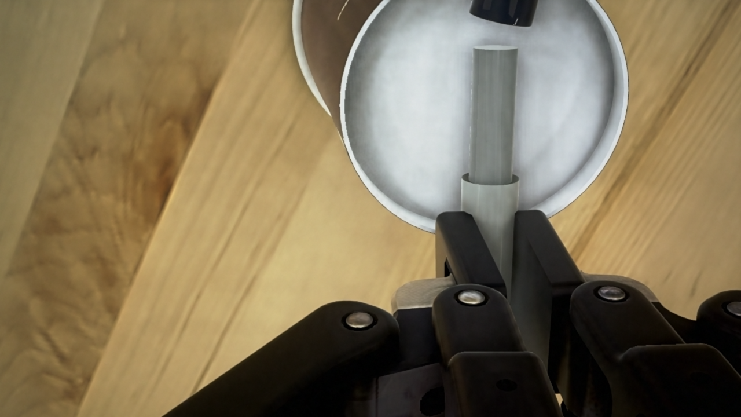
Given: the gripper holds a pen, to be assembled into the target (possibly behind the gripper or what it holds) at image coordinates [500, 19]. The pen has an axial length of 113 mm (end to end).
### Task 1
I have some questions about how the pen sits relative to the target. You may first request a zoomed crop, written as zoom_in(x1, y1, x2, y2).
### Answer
zoom_in(390, 0, 620, 230)
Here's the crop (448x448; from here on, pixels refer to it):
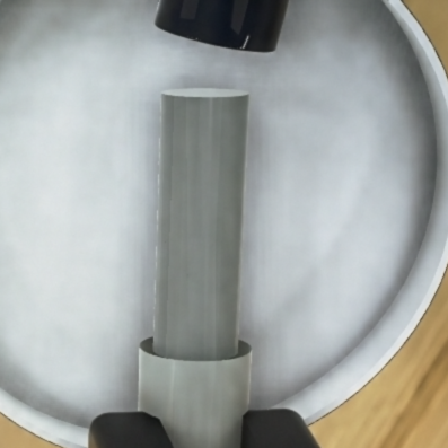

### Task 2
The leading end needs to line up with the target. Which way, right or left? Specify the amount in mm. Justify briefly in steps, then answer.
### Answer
Leading end at (205, 92), target at (214, 38)
Gap along the axis ≈ 5.6 mm
Pushed straight in, it lands at (218, 37)
Its miss has a component of 4.2 px right
Scale that way ≈ 10.08 px/mm
Offset = 4.2 / 10.08 = 0.4 mm
So: left, 0.4 mm

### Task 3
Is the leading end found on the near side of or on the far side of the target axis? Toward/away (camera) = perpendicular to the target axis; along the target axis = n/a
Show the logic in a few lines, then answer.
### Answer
Leading end at (205, 92), target at (214, 38)
Gap along the axis ≈ 5.6 mm
Pushed straight in, it lands at (218, 37)
Its miss has a component of 2.0 px to the far side
Scale that way ≈ 1.04 px/mm
Offset = 2.0 / 1.04 = 1.9 mm
So: far side

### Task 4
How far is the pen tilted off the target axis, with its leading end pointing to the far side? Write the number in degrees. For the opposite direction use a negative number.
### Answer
2

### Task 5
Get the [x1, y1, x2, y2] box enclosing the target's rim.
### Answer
[162, 26, 265, 51]

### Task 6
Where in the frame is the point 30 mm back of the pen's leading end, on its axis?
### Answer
(194, 376)

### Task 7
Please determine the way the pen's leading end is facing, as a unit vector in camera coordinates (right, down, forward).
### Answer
[-0.01, -0.96, -0.29]
